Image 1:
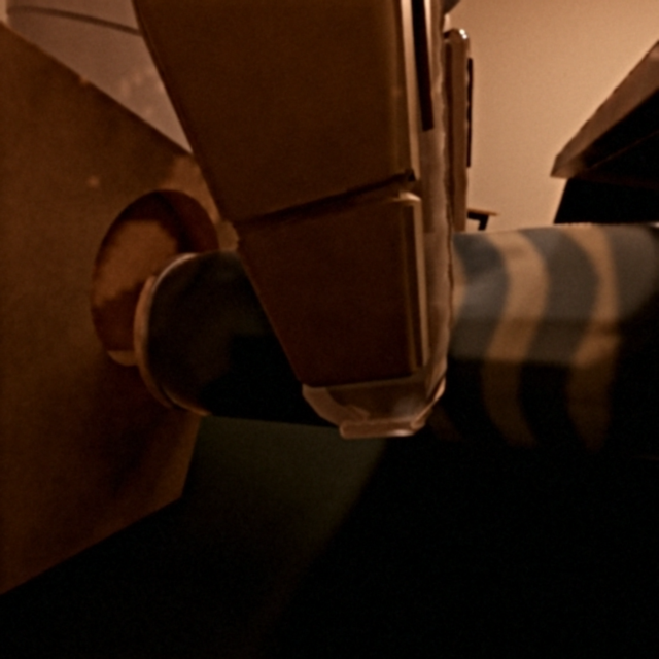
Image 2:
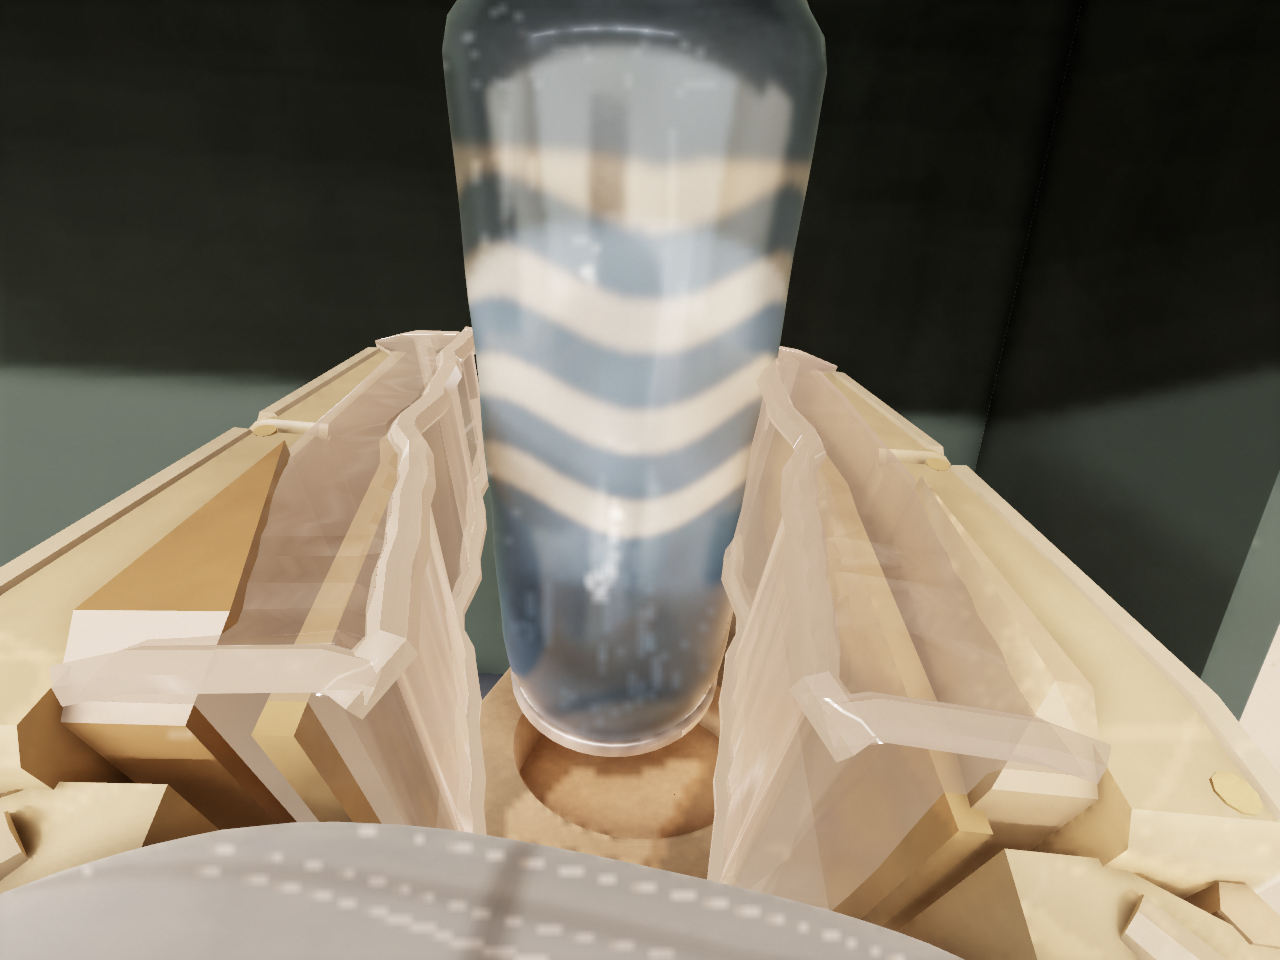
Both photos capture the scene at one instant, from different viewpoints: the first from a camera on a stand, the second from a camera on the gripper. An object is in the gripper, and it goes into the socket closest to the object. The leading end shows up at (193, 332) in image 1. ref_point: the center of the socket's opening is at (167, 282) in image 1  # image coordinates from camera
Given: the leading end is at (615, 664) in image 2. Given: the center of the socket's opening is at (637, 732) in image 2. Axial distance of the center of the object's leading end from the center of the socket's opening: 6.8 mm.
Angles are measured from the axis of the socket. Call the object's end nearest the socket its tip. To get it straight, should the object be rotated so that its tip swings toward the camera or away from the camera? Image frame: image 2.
Toward the camera

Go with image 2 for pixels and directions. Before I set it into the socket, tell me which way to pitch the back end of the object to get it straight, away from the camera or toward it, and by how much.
Away from the camera by 14.5°

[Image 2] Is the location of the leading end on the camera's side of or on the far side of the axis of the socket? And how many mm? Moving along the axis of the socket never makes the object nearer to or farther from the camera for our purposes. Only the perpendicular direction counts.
16 mm to the far side

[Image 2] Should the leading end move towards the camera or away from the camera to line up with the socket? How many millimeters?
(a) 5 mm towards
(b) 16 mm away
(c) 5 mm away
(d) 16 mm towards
d
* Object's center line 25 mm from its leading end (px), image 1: (260, 334)
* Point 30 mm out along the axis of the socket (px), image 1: (250, 305)
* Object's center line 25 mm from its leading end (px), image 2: (617, 588)
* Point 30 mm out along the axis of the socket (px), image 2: (644, 615)
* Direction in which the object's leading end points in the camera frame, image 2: [-0.04, 0.86, 0.51]
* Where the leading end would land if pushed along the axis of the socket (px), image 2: (614, 687)
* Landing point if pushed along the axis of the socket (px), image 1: (176, 327)
